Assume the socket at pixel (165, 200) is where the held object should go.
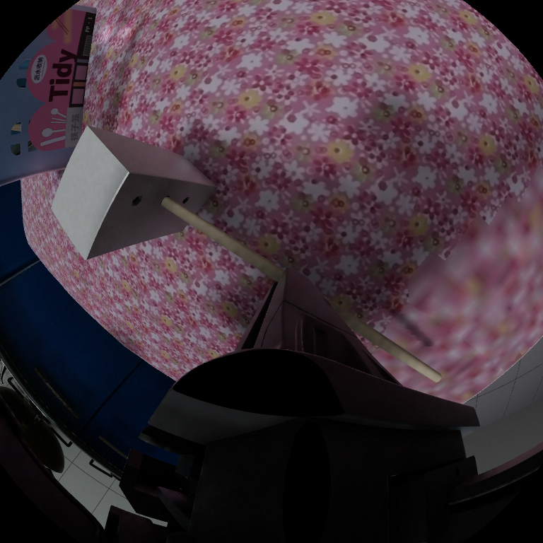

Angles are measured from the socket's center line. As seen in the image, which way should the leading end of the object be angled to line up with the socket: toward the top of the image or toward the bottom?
top

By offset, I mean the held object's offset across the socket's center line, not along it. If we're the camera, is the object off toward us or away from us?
toward us
